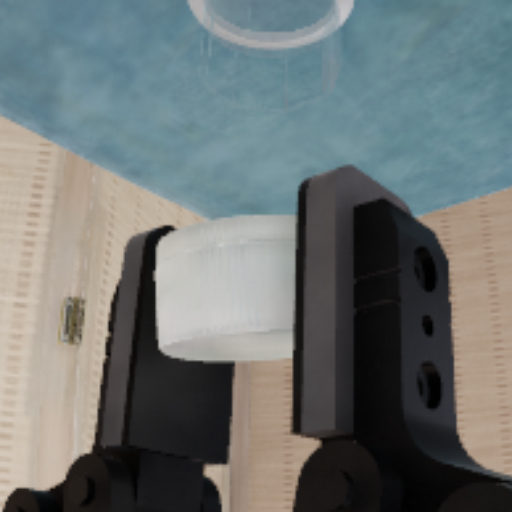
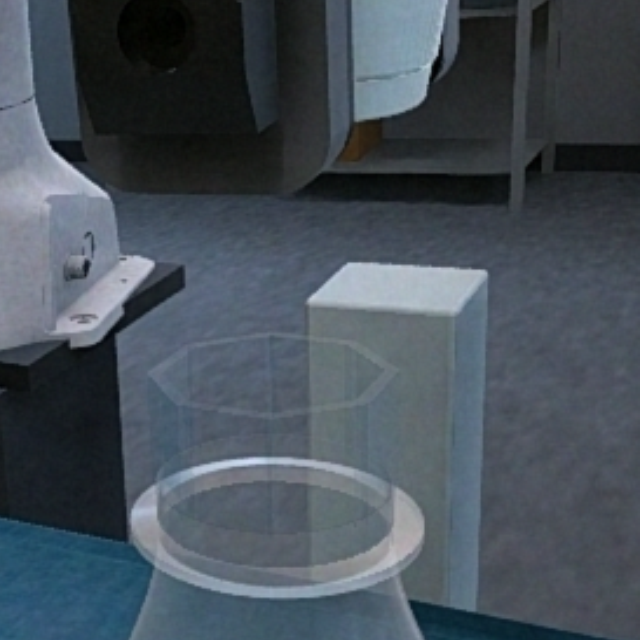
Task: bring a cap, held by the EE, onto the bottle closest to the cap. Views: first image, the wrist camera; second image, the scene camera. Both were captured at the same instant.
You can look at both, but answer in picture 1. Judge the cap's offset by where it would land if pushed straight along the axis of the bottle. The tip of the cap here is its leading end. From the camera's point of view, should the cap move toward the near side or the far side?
Toward the near side.
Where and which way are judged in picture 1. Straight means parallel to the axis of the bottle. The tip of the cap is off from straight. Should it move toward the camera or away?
away
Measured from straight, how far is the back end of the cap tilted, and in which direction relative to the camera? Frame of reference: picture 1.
7°, away from the camera
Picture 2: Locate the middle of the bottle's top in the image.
(269, 371)
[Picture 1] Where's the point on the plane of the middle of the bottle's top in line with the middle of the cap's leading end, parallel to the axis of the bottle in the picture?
(259, 79)
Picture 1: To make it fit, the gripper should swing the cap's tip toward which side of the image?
Right
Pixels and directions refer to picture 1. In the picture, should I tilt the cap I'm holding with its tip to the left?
No
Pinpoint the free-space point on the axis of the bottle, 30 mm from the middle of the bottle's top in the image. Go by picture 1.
(264, 233)
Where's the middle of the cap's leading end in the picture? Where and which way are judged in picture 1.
(254, 243)
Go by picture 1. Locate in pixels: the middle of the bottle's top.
(268, 74)
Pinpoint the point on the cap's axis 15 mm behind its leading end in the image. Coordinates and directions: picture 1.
(260, 338)
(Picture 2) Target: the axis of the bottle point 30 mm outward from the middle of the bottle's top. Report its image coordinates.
(263, 89)
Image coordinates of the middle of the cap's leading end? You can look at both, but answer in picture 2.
(258, 83)
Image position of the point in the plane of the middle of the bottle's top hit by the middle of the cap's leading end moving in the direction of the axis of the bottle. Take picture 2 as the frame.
(265, 379)
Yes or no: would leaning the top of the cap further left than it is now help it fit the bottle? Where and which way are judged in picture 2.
yes
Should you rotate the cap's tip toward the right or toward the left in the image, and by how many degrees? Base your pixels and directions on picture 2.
Toward the right, 8°
